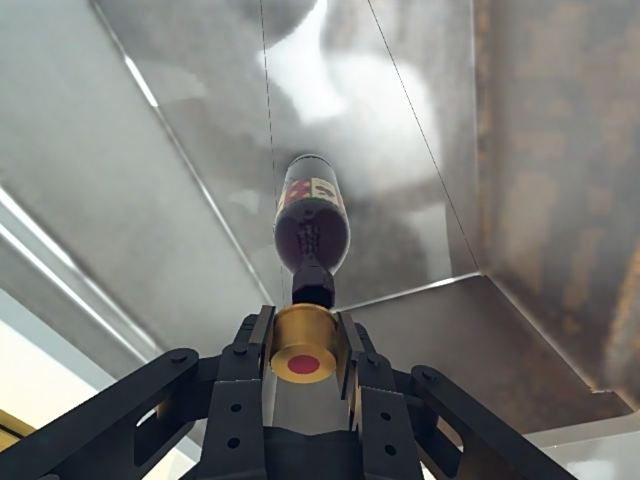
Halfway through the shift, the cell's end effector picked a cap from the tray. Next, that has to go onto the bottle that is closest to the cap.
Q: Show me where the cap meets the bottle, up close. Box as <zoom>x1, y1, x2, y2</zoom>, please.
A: <zoom>220, 240, 370, 390</zoom>
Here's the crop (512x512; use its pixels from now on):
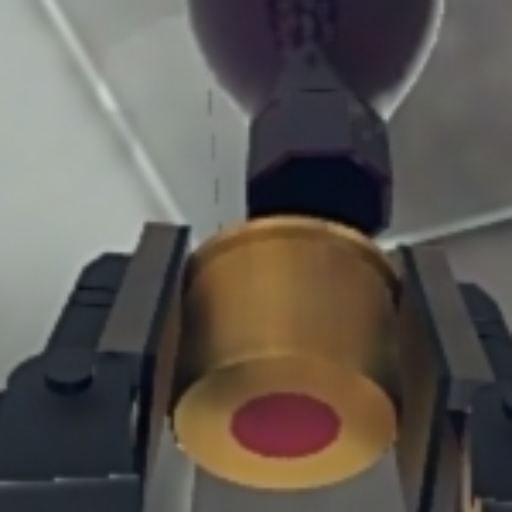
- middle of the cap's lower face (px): (289, 298)
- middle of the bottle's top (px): (319, 205)
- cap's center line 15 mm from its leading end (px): (286, 391)
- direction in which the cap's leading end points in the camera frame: [-0.02, -0.53, 0.85]
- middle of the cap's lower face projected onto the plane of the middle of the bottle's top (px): (291, 192)
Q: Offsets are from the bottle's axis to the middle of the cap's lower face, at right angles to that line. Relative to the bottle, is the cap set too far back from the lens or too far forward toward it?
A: Too far forward toward the lens, 3 mm.
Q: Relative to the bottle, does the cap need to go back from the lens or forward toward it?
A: Back from the lens, 3 mm.
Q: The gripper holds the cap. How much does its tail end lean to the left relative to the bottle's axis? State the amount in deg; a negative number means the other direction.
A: 0.8
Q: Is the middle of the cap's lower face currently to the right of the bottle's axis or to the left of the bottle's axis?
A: left
